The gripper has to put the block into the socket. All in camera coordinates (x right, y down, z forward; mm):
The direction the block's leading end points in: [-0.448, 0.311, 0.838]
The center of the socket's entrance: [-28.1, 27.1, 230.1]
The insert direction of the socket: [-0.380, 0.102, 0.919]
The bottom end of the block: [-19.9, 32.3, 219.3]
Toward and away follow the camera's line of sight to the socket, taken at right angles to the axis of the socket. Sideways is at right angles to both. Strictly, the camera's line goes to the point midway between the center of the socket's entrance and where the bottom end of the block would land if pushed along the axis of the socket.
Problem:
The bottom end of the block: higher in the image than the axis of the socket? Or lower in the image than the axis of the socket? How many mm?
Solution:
Lower, 6.0 mm
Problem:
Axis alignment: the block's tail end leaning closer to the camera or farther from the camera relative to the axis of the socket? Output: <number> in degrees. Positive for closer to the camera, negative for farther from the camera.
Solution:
-4
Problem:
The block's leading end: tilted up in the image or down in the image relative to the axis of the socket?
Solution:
Down
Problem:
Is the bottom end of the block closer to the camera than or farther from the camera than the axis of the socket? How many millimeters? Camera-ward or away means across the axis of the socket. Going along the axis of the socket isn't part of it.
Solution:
Farther, 4.2 mm
